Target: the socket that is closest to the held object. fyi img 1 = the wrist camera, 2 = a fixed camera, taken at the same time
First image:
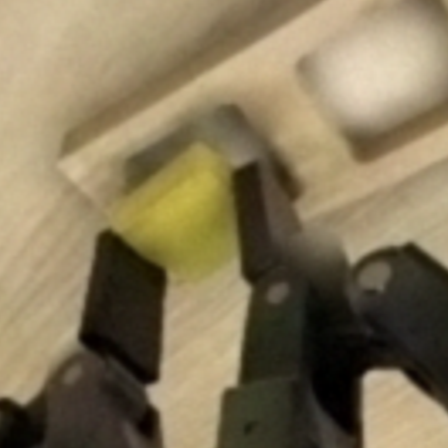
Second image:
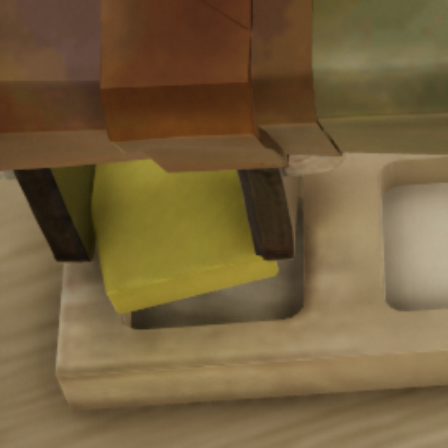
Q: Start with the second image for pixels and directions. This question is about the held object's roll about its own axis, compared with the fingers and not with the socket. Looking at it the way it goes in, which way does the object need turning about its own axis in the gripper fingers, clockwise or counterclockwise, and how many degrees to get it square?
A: 14° clockwise
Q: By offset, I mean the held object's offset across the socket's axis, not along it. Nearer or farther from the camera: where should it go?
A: nearer
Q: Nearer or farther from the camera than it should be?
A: farther
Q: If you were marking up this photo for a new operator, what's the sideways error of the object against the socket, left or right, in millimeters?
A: Left, 4.6 mm
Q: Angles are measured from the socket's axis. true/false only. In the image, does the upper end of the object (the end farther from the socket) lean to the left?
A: true
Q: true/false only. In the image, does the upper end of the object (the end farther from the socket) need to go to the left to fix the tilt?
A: false
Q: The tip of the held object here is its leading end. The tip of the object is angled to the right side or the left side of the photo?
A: It is angled to the right side.
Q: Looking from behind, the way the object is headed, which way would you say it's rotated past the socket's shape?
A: Counterclockwise.
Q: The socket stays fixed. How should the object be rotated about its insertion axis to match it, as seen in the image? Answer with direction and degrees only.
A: clockwise 11 degrees
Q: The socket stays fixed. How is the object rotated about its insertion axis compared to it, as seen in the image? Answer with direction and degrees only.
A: counterclockwise 11 degrees
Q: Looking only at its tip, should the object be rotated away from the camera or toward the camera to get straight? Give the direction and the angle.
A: Toward the camera, 8°
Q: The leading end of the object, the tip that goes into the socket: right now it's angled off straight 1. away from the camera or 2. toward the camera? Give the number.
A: 1
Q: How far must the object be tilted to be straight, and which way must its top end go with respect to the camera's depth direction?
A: 8 degrees, top end away from the camera
